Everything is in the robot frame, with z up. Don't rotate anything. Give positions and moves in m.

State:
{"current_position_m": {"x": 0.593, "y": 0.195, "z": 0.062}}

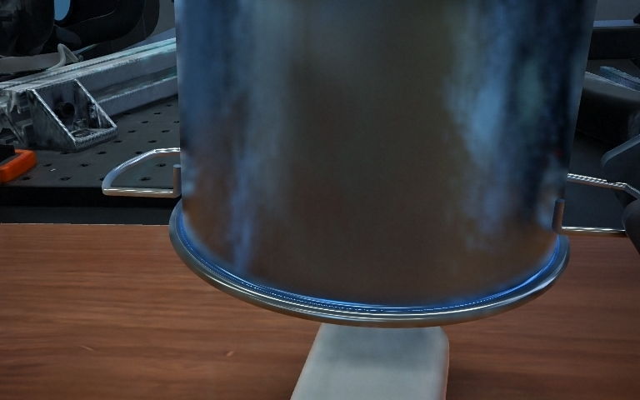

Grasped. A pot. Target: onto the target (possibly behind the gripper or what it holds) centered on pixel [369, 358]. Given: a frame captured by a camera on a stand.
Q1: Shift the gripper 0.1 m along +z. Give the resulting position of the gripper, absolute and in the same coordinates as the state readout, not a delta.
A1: {"x": 0.593, "y": 0.195, "z": 0.162}
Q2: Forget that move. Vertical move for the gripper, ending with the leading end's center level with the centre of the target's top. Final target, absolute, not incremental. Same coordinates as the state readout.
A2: {"x": 0.593, "y": 0.195, "z": 0.027}
